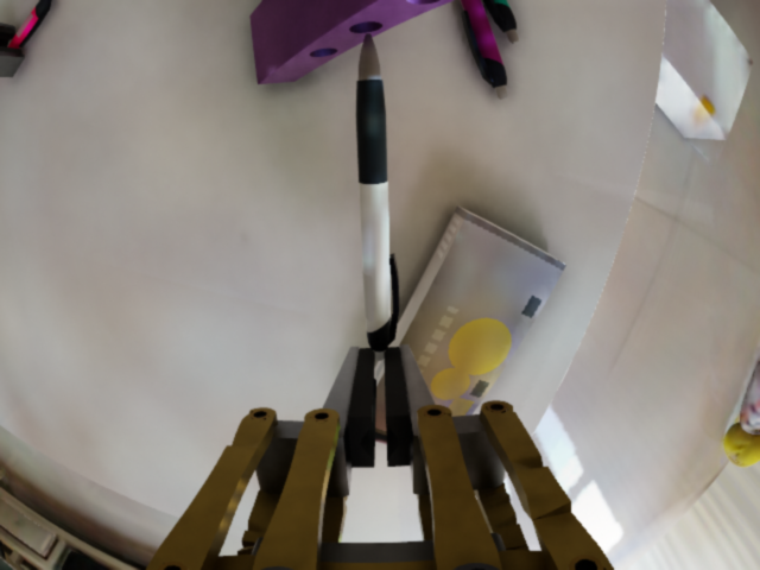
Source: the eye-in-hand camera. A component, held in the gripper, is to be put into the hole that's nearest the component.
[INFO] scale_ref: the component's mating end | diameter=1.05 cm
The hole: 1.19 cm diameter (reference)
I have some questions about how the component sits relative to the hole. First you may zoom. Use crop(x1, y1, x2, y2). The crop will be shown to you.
crop(310, 0, 470, 160)
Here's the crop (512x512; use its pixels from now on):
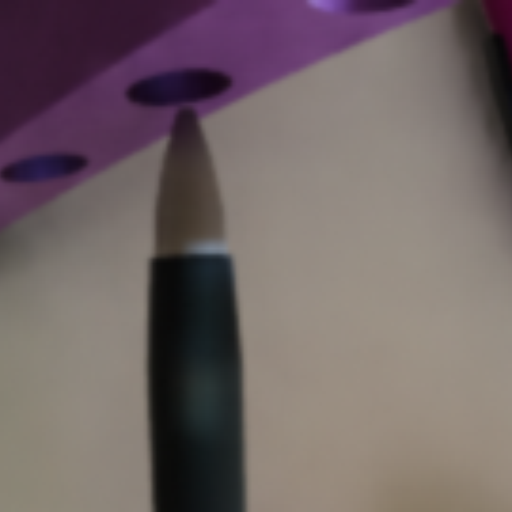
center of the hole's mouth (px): (178, 88)
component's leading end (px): (185, 108)
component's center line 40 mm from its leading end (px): (197, 451)
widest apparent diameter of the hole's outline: 107 px
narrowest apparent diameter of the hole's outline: 34 px
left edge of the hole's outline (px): (125, 96)
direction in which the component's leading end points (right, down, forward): [-0.03, -0.88, -0.48]
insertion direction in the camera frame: [-0.13, -0.93, -0.35]
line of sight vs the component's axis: 78.9°
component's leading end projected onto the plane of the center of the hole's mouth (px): (181, 78)
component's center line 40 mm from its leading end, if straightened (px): (234, 450)
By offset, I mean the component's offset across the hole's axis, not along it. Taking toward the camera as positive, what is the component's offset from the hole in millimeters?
3 mm
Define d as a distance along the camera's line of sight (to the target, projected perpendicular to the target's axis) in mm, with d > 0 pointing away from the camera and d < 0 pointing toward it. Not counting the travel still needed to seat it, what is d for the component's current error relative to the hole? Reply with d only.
-3
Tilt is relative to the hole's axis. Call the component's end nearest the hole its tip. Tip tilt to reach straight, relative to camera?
7.9° away from the camera.
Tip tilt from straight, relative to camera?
7.9° toward the camera.
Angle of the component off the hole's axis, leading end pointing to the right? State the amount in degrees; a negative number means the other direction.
6.0
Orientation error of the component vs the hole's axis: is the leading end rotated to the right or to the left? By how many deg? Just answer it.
right, 6.0°
